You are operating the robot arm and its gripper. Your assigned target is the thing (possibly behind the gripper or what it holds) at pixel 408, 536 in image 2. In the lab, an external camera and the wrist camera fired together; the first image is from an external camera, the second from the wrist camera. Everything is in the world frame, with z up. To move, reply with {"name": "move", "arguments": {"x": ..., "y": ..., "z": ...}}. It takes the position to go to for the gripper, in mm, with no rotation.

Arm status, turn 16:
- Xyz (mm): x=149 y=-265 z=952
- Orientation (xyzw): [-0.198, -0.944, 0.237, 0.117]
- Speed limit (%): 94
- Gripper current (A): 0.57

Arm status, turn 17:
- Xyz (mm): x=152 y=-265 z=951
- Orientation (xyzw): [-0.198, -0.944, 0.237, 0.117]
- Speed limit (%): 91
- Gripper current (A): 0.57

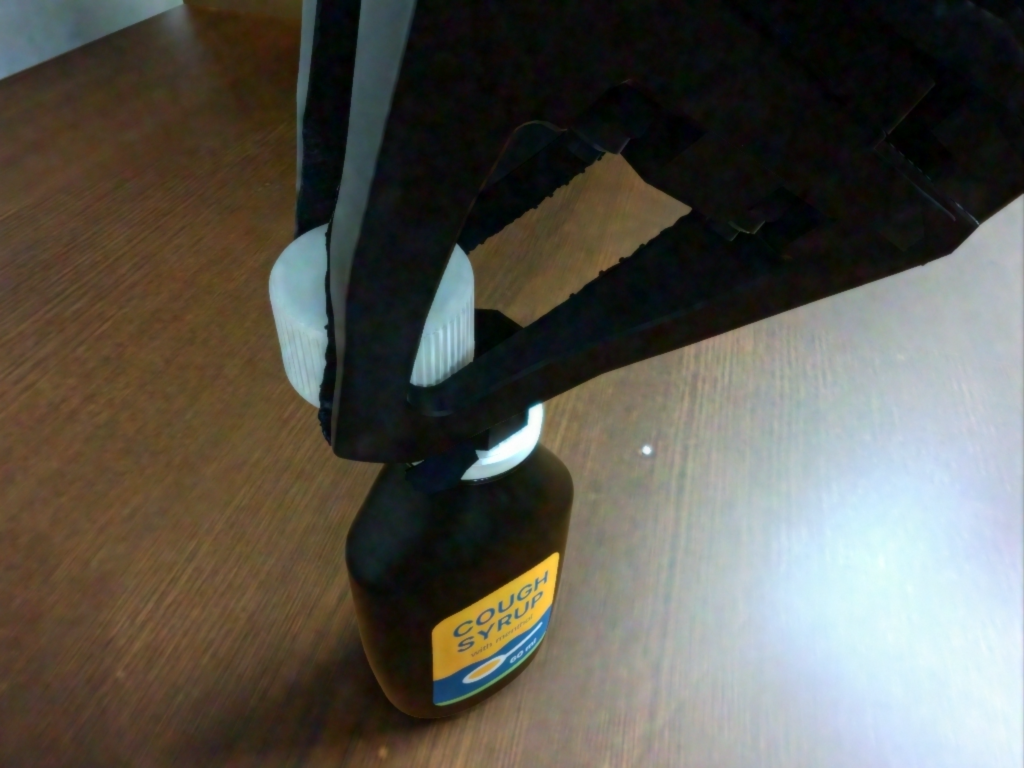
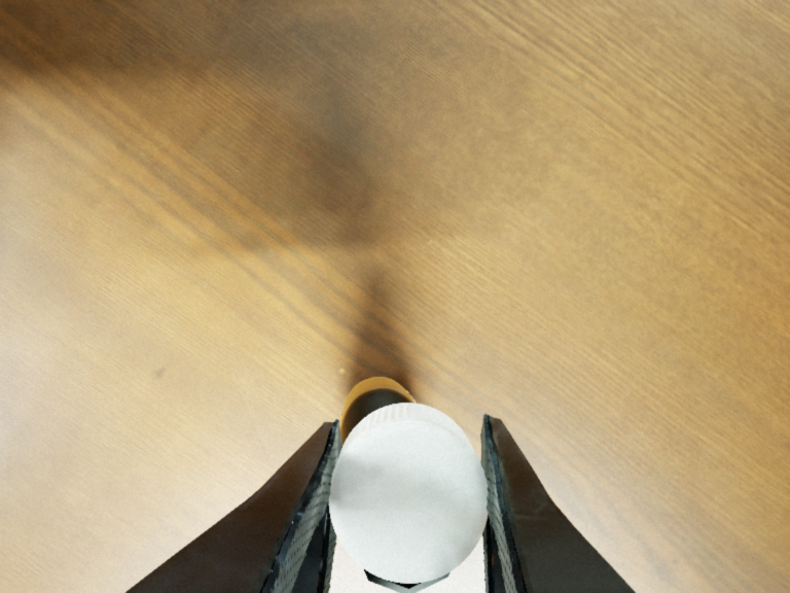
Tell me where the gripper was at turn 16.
x=149 y=-265 z=952

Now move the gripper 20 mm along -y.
{"name": "move", "arguments": {"x": 152, "y": -285, "z": 951}}

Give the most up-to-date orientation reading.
[-0.198, -0.944, 0.237, 0.117]
